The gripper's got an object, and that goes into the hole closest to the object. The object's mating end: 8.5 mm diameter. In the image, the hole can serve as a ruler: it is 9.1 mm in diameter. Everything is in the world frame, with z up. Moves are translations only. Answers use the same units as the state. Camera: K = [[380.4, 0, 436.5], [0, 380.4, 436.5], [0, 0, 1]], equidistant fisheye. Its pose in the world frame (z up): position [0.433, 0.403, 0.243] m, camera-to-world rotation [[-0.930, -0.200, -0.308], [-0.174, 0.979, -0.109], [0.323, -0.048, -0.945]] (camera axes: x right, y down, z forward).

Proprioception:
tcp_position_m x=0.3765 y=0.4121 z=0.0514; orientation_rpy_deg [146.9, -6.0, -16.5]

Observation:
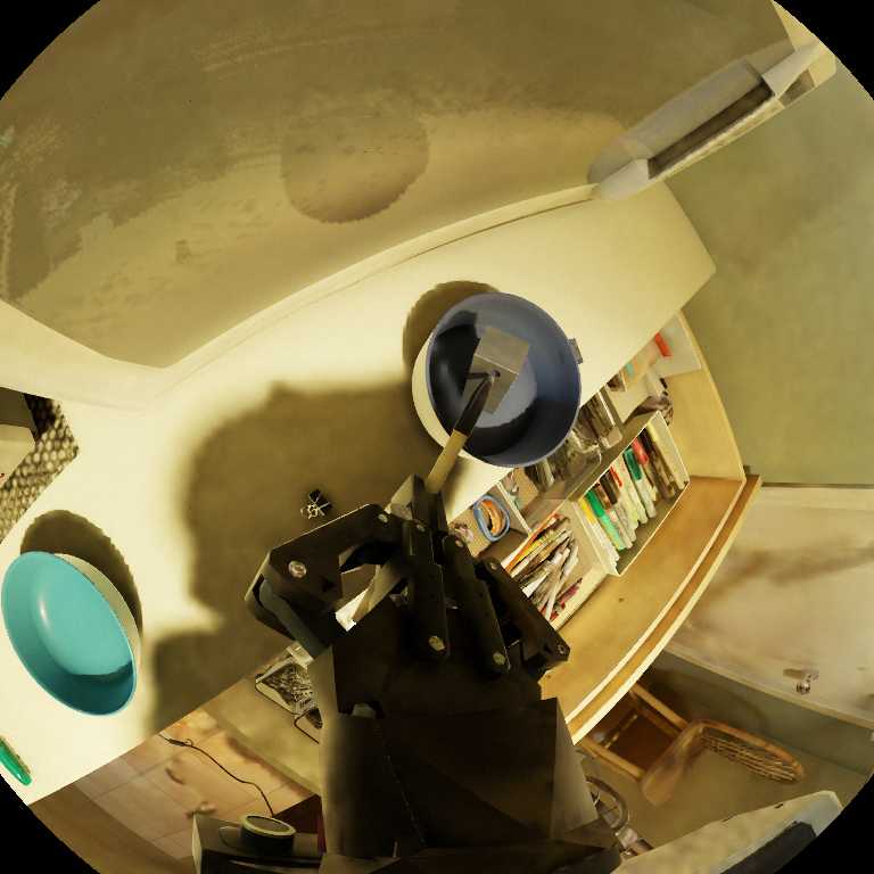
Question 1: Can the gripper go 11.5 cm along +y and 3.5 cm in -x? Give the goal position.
x=0.3415 y=0.5271 z=0.0514
